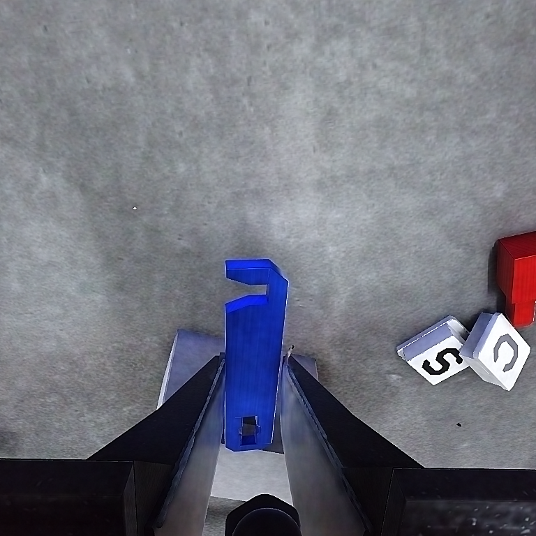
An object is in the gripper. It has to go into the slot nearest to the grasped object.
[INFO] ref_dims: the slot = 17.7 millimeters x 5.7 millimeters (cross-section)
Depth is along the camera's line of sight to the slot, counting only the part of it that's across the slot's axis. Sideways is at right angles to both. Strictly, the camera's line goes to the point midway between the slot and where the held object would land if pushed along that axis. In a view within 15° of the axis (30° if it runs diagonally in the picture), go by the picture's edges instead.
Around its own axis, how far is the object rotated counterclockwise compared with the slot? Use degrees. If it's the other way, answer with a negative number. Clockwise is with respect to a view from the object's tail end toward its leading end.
7
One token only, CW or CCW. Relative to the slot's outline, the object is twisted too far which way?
CCW
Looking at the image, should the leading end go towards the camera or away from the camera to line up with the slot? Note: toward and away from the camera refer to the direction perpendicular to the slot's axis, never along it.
away
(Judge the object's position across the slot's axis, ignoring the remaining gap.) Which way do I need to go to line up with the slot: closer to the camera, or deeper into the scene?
Deeper into the scene.
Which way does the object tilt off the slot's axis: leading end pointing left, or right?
right
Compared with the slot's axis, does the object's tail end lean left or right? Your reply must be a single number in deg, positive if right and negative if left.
-14
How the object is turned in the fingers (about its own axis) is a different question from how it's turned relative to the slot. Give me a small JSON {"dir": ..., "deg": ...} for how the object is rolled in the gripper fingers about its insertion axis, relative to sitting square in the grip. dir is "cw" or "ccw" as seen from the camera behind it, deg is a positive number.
{"dir": "ccw", "deg": 7}
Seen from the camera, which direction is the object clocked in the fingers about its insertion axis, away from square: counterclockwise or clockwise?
counterclockwise
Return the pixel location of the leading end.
x=247, y=445
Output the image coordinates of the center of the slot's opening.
x=244, y=417
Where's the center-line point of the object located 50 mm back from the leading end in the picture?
x=253, y=341
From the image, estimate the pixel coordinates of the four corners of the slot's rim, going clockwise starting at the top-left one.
x=222, y=406, x=266, y=414, x=266, y=427, x=221, y=419
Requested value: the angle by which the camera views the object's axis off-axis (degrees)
33°
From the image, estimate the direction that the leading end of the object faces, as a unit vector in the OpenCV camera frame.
[-0.06, 0.82, 0.58]
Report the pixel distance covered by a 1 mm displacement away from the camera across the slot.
2.1
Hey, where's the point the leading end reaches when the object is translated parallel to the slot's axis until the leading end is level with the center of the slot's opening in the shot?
x=242, y=455
